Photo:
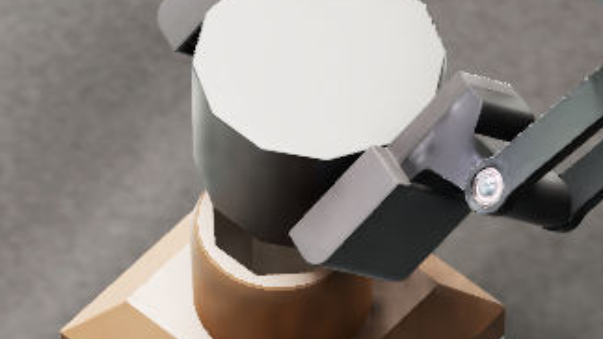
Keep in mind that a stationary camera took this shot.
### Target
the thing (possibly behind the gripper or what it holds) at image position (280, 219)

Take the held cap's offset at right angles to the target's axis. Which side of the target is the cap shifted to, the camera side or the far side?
The far side, 8.6 mm.
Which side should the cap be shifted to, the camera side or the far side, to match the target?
The camera side, 8.6 mm.
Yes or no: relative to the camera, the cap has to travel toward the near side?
Yes
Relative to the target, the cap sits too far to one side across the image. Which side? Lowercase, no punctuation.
right
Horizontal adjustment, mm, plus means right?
-5.4 mm
